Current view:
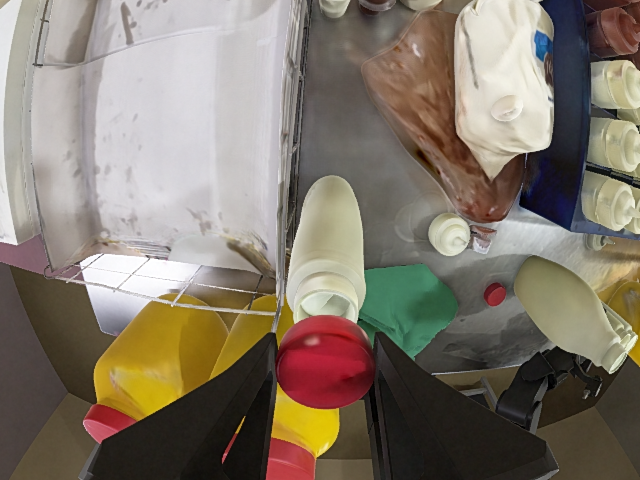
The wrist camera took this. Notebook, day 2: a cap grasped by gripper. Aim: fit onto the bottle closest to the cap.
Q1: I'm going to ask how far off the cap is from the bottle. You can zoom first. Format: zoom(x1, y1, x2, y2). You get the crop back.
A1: zoom(220, 260, 390, 430)
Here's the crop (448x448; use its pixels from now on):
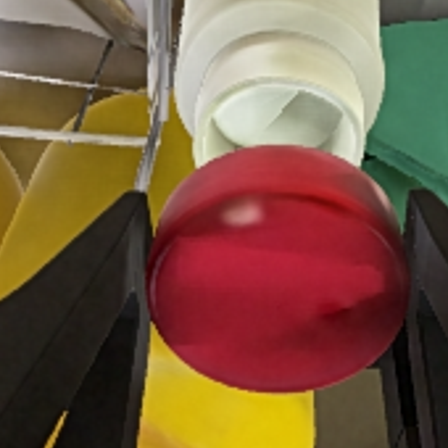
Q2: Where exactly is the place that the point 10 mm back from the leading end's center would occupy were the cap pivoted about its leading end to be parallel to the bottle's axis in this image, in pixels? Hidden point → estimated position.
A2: (278, 298)
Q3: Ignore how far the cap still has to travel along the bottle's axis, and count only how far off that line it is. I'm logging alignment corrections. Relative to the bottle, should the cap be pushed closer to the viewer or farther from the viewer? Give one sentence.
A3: It should be pushed farther from the viewer.
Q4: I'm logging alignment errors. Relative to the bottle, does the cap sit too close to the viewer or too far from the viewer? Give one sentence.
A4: It sits too close to the viewer.
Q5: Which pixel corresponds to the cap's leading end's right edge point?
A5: (401, 250)
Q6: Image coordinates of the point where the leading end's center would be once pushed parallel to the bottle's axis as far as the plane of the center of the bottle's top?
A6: (279, 142)
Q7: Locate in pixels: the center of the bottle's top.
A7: (278, 151)
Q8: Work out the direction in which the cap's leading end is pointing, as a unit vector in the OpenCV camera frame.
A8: [0.03, -0.18, 0.98]
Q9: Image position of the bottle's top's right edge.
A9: (365, 150)
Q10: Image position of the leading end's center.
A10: (278, 252)
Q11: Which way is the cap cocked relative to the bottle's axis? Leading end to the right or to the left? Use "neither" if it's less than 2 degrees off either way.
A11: neither
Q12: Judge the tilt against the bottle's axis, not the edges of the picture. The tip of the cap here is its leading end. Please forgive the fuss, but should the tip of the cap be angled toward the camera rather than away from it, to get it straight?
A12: Yes
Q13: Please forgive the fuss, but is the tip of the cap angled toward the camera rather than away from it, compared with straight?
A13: No
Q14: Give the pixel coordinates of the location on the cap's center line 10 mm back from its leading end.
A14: (277, 289)
